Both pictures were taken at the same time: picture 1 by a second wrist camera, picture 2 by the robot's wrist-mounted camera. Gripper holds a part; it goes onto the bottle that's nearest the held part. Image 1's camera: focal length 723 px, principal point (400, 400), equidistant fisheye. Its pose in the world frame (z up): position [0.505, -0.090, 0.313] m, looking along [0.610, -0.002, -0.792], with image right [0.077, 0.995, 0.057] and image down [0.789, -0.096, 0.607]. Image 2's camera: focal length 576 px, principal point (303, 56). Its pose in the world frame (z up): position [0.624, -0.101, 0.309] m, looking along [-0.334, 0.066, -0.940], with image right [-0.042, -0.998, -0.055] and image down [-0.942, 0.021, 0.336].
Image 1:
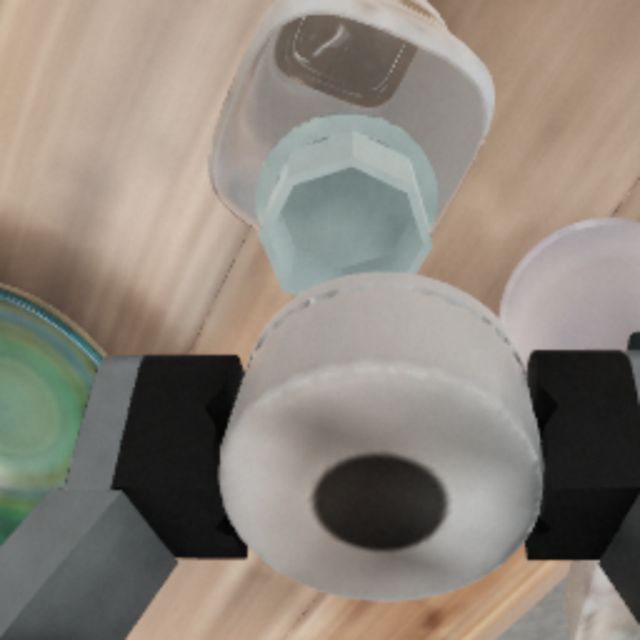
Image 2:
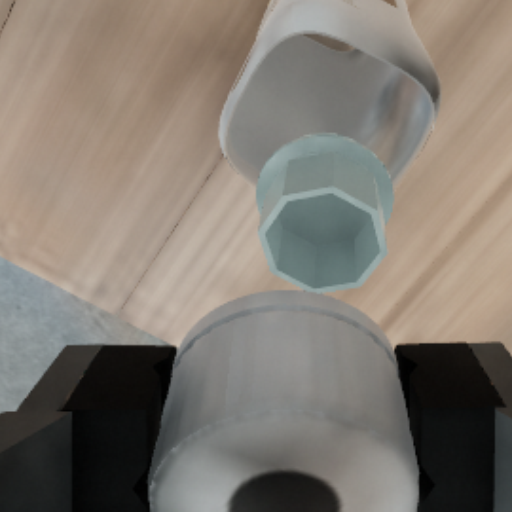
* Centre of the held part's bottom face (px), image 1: (386, 395)
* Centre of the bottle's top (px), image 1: (346, 239)
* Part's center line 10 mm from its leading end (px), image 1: (383, 454)
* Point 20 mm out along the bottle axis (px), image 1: (345, 305)
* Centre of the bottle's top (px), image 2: (322, 243)
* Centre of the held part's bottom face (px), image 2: (285, 375)
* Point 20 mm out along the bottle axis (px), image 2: (319, 319)
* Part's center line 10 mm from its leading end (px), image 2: (285, 445)
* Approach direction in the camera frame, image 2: [0.06, -0.34, 0.94]
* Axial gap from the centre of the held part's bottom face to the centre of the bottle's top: 34.4 mm
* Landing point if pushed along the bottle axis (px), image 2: (300, 226)
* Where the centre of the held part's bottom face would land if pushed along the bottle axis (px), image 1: (376, 259)
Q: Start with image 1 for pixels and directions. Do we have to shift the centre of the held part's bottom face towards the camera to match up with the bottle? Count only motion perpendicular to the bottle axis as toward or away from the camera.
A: Yes
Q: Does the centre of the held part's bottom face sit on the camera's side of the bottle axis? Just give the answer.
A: No
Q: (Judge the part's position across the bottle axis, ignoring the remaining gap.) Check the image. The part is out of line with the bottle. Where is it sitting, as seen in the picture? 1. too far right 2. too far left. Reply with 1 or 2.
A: 1
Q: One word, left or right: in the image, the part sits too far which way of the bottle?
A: right
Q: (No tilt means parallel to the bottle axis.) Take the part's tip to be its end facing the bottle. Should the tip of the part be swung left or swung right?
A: It should be swung left.
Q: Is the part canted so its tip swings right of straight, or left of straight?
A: Right
